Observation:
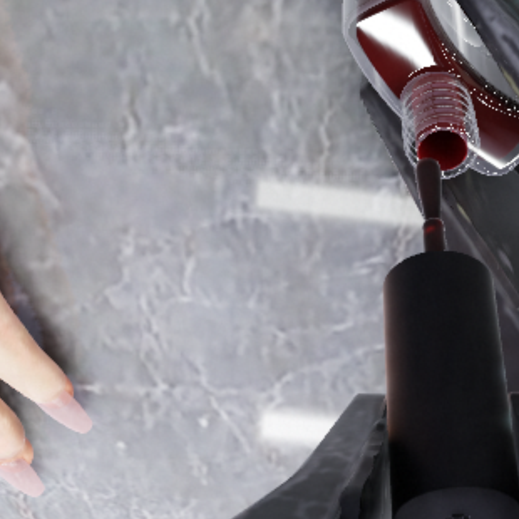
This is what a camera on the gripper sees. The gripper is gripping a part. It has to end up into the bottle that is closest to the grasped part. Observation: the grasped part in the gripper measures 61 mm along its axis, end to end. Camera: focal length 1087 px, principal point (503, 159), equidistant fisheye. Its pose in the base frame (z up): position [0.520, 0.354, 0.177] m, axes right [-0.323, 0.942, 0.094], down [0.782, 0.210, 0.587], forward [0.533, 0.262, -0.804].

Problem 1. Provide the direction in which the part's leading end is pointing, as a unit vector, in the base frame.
[-0.09, -0.04, -0.99]

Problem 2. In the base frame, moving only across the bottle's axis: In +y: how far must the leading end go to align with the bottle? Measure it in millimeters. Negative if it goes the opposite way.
2.3

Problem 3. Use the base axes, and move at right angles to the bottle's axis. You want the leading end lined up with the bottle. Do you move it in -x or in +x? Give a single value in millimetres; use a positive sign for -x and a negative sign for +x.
0.9

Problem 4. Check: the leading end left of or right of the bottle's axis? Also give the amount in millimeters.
2.5 mm left

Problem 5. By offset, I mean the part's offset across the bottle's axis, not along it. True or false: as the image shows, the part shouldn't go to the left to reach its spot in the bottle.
True

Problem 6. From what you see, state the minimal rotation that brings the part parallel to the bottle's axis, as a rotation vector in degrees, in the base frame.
[2, -5, 0]

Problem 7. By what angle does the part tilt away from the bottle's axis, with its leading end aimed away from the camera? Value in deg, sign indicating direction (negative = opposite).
-6

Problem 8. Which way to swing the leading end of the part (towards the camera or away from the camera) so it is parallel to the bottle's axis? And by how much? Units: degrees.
6 degrees away

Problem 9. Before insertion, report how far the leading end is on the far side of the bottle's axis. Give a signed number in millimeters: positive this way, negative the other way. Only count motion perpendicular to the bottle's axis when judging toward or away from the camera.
0.0

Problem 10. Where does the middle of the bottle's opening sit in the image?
(442, 150)

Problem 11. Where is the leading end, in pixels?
(427, 164)

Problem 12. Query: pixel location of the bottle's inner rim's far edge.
(443, 170)

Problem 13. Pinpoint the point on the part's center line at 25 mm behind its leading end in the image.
(436, 288)

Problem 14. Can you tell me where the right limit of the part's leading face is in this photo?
(440, 163)

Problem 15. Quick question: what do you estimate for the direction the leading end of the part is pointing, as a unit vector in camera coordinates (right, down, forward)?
[-0.10, -0.66, 0.74]

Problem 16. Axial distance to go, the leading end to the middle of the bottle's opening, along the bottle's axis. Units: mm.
3.2 mm

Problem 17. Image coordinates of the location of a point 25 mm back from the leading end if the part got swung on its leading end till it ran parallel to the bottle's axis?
(434, 275)

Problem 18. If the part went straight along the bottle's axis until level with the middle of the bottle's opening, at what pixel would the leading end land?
(426, 152)

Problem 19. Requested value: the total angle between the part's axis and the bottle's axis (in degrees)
6
